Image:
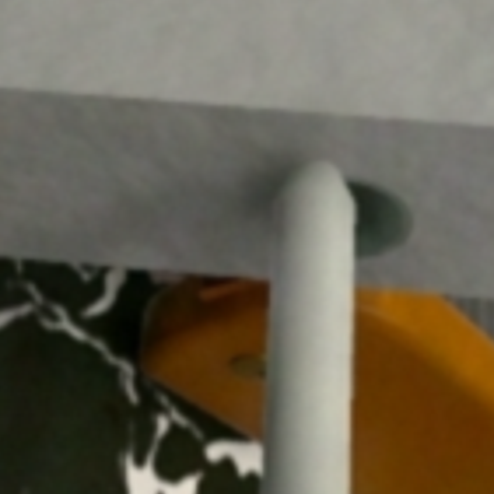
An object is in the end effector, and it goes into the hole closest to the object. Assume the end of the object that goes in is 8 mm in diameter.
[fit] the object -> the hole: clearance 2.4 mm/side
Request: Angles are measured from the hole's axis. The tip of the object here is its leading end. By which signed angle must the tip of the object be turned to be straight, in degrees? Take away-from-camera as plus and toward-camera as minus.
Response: +4.8°
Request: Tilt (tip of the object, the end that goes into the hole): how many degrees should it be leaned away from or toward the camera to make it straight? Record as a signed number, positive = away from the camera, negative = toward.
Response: 4.8°
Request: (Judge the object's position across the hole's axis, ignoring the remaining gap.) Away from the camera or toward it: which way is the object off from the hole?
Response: toward
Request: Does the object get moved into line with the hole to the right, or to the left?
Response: right
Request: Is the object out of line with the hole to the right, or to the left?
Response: left
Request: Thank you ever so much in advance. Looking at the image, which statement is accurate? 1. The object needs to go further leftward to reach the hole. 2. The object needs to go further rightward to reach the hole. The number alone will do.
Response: 2
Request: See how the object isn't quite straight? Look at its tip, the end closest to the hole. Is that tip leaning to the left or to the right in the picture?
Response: Left
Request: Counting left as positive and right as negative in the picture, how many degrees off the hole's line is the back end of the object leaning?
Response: -5.8°
